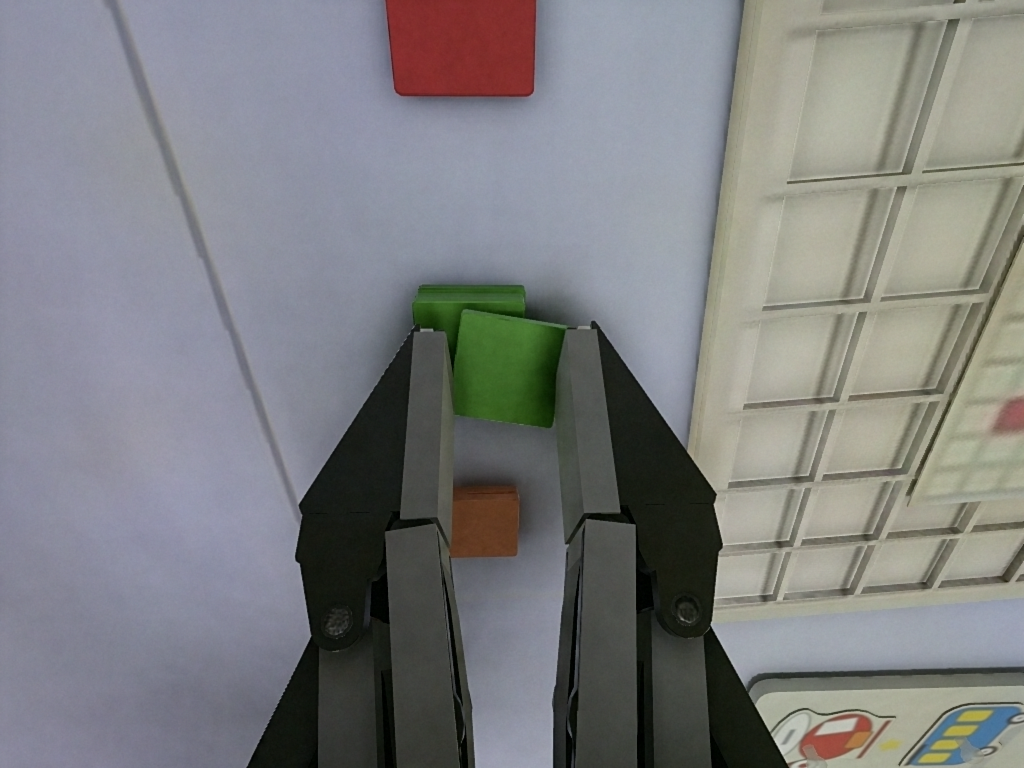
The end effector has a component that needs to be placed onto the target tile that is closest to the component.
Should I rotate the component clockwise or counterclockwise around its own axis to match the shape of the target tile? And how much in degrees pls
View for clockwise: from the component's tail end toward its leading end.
9 degrees counterclockwise

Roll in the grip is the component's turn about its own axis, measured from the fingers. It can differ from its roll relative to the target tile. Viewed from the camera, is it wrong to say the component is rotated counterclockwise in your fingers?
Yes

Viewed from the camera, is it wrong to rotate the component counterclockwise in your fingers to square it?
No

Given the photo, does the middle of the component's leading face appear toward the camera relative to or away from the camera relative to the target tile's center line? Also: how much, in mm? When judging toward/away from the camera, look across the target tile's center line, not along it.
2 mm away

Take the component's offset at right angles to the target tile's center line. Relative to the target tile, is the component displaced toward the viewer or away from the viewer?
Away from the viewer

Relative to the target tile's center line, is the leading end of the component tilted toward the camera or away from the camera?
away

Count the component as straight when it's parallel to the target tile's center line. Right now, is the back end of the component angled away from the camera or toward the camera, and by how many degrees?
Toward the camera, 6 degrees

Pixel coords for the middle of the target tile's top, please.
(469, 351)

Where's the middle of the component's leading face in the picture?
(508, 369)

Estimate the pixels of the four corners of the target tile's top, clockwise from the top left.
(410, 301), (525, 301), (522, 396), (419, 397)

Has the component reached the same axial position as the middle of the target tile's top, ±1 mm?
no

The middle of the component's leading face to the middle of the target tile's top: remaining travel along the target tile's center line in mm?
5 mm

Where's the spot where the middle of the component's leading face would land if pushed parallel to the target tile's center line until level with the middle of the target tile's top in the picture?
(508, 359)

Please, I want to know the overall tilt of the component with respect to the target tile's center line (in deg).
6
